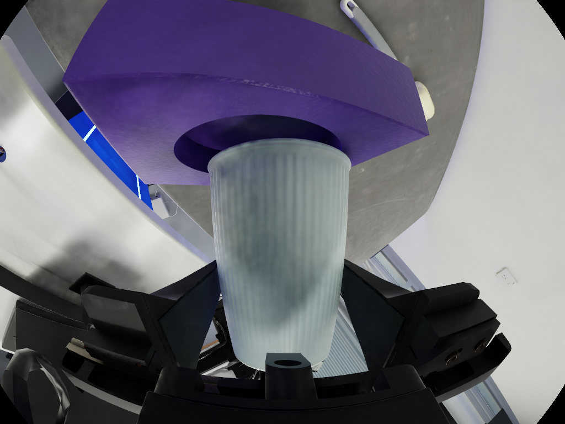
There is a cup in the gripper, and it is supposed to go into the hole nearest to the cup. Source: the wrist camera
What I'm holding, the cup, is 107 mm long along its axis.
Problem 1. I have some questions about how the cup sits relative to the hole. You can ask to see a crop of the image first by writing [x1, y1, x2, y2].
[100, 30, 440, 370]
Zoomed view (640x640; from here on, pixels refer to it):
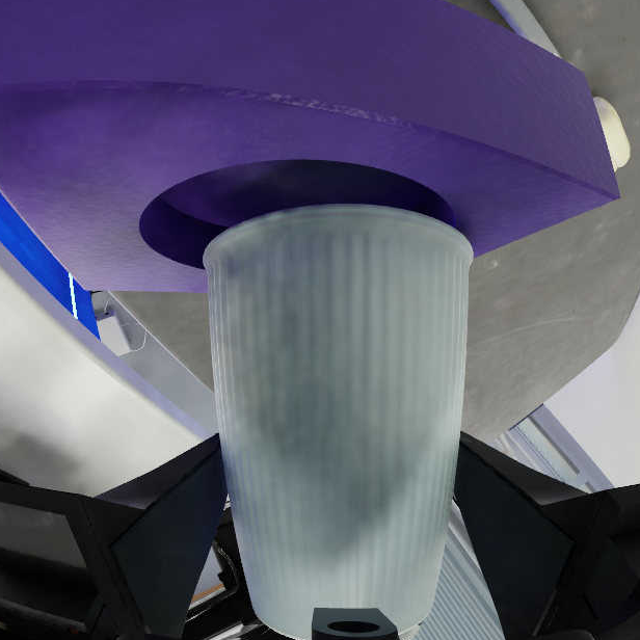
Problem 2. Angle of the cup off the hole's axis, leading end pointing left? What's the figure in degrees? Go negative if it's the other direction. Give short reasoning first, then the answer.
Leading end at (336, 262)
50 mm back along its center line: (338, 426)
If it were straight, that would be at (340, 425)
The difference has a component of 2.3 px left
At about 3.36 px/mm, that's 2.3 / 3.36 = 0.7 mm
Its back end leans asin(0.7 / 50) = 1° that way, so its leading end points right
=> -1
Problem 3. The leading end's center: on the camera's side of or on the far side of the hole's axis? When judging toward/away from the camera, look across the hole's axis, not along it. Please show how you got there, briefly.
Leading end at (336, 262), hole at (295, 238)
Gap along the axis ≈ 3.7 mm
Pushed straight in, it lands at (336, 251)
Its miss has a component of 13.4 px away from the camera
Scale that way ≈ 1.06 px/mm
Offset = 13.4 / 1.06 = 12.6 mm
=> Far side
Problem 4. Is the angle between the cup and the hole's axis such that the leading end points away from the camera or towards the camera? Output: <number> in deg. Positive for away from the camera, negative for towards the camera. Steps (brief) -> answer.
If it were straight, the cup would be seen about 74° from end-on
It's seen about 71° from end-on
Its back end leans 74 - 71 = 3° towards the camera, so its leading end points away from the camera
=> +3
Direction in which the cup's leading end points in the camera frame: [-0.02, -0.99, 0.15]
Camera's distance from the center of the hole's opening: 12.3 cm
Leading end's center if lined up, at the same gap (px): (295, 250)
